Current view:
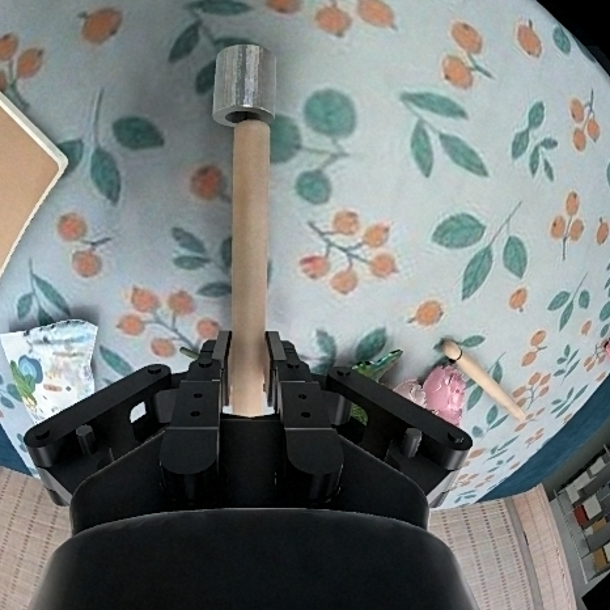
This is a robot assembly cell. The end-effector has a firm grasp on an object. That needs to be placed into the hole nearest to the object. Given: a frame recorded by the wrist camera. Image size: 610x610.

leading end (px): (252, 121)
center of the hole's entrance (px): (243, 117)
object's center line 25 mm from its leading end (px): (251, 172)
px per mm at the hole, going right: 2.2
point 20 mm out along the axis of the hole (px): (241, 157)
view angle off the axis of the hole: 68 deg
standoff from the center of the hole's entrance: 1.8 mm
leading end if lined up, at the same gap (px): (243, 121)
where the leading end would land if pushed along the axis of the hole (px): (252, 118)
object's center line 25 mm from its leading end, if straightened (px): (250, 171)
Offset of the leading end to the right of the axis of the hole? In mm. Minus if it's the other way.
4.0
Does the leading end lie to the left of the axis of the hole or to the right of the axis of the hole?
right
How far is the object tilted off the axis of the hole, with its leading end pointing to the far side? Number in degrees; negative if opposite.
-3
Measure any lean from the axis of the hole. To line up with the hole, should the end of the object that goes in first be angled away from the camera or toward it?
away
